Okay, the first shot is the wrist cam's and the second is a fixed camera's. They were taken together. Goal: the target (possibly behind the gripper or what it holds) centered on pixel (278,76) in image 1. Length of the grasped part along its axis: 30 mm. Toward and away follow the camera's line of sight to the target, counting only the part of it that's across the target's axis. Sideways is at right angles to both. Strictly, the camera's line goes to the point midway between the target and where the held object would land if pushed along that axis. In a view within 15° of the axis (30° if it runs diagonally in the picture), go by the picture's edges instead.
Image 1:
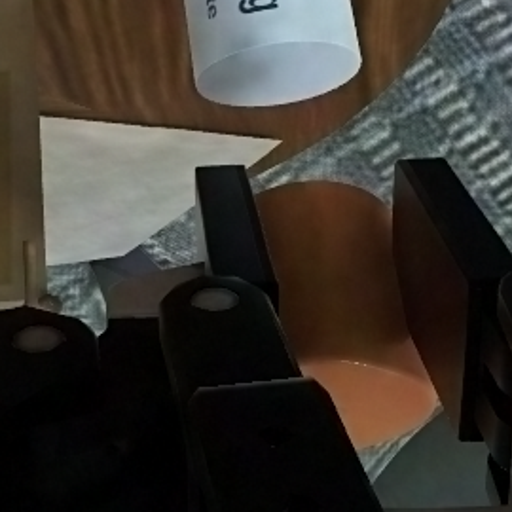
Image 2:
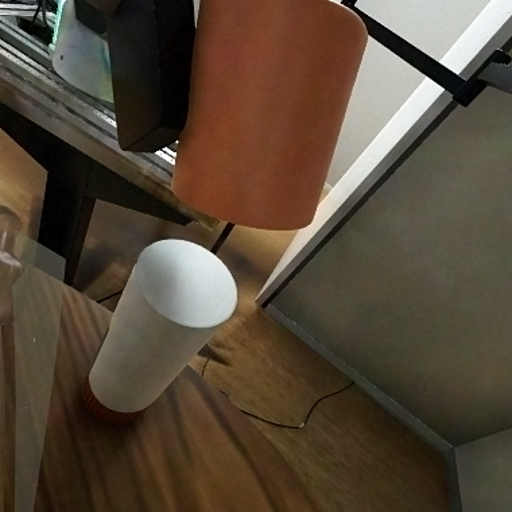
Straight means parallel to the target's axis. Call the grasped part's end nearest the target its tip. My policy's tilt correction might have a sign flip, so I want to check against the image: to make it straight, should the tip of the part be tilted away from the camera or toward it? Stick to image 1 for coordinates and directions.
The tip should be tilted toward the camera.
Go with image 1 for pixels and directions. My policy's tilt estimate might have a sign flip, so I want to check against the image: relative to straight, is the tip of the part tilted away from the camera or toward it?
The tip is tilted away from the camera.
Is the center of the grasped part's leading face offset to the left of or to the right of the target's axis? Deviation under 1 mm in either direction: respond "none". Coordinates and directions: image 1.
none
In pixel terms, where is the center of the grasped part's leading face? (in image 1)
[303, 237]
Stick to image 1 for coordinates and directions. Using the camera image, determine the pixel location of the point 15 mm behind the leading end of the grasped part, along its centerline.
[317, 320]
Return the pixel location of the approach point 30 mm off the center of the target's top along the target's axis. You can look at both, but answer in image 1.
[307, 257]
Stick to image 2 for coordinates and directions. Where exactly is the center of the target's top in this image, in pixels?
[189, 279]
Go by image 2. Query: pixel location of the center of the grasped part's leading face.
[242, 200]
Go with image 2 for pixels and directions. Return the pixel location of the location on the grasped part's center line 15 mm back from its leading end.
[263, 117]
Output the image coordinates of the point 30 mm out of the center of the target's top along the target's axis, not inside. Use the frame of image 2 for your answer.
[250, 186]
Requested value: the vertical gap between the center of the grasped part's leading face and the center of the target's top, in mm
27
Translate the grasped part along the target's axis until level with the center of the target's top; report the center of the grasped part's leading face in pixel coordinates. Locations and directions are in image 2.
[190, 280]
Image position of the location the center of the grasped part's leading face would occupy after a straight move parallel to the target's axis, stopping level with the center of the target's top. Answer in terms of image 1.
[278, 77]
